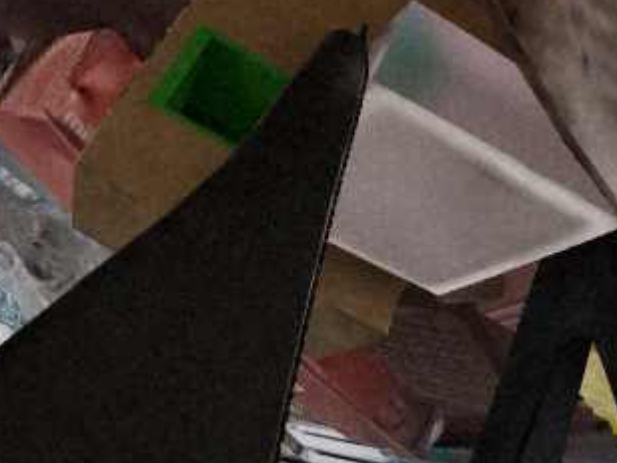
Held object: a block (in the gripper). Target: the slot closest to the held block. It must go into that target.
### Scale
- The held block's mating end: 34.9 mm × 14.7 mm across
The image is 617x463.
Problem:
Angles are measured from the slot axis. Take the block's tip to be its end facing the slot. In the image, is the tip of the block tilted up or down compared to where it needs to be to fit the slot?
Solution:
up
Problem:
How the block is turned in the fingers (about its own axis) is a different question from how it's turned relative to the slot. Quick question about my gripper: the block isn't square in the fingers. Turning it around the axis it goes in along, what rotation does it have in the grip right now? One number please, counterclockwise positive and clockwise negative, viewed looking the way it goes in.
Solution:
-4.5°
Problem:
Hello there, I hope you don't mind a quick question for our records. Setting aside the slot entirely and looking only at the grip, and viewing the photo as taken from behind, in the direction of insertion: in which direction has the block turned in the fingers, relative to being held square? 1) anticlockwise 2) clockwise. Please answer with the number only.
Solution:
2
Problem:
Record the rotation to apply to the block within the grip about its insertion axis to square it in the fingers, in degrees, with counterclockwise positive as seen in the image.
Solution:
+4.5°
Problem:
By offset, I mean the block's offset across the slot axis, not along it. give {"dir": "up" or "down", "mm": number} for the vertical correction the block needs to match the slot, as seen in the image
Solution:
{"dir": "up", "mm": 17}
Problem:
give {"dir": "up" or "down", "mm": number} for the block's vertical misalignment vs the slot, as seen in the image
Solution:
{"dir": "down", "mm": 17}
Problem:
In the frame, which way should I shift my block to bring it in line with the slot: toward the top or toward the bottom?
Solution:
top
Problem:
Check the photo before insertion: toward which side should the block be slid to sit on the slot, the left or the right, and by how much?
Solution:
The left, 14 mm
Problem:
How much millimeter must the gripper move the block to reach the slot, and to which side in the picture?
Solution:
14 mm to the left
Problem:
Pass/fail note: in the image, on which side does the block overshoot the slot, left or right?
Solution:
Right
